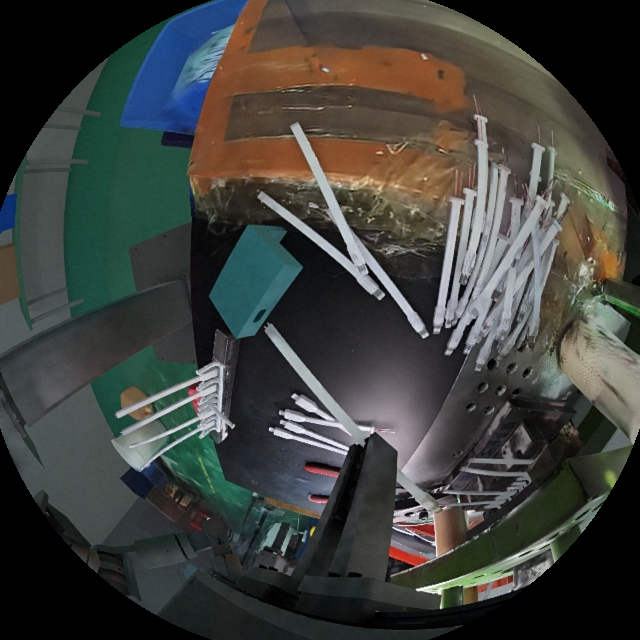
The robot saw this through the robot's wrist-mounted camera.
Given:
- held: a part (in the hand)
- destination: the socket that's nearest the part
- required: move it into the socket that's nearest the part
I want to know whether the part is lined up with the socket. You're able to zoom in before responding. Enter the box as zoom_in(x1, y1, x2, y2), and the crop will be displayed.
zoom_in(230, 290, 330, 390)
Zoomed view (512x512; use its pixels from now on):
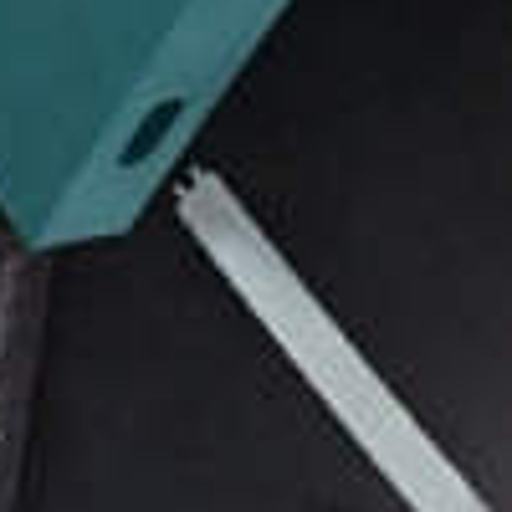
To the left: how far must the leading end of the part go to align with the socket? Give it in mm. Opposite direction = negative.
0.0
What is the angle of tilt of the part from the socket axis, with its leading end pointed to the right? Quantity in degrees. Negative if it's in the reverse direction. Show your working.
Leading end at (184,177)
30 mm back along its center line: (353,381)
If it were straight, that would be at (346,382)
The difference has a component of 6.3 px to the right
At about 9.33 px/mm, that's 6.3 / 9.33 = 0.7 mm
Its tail end leans asin(0.7 / 30) = 1° that way, so its leading end points to the left
So: -1
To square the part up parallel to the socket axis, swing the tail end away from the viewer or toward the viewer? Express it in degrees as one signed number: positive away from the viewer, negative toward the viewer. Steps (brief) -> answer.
If it were straight, the part would be seen about 66° from end-on
It's seen about 71° from end-on
Its tail end leans 71 - 66 = 5° away from the viewer, so its leading end points toward the viewer
So: -5
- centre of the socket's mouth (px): (150,133)
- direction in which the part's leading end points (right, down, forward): [-0.66, -0.73, 0.20]
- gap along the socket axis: 6.0 mm
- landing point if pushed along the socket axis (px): (156,139)
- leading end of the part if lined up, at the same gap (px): (179,171)
